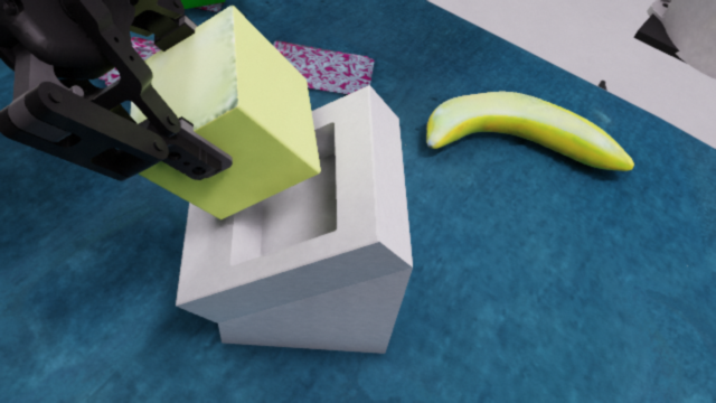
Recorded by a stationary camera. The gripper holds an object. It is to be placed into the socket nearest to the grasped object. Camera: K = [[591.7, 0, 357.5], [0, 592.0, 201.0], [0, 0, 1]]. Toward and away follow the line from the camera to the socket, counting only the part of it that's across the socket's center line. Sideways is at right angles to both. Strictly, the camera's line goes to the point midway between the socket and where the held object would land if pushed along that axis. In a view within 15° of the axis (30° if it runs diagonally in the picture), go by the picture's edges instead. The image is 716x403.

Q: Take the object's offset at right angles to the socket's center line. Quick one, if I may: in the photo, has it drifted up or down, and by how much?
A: Up, 14.2 mm
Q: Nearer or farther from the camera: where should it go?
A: nearer
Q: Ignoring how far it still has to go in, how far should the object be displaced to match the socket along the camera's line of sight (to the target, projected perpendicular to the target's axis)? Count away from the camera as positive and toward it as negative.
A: -26.7 mm
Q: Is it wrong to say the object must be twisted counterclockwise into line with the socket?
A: Yes
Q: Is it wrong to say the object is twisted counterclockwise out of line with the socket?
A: No
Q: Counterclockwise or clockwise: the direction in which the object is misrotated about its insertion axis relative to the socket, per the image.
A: counterclockwise
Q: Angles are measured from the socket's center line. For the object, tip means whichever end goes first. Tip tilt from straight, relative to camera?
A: 3° away from the camera.
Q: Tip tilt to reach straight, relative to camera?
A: 3° toward the camera.
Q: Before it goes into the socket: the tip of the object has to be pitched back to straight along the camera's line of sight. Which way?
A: Toward the lens
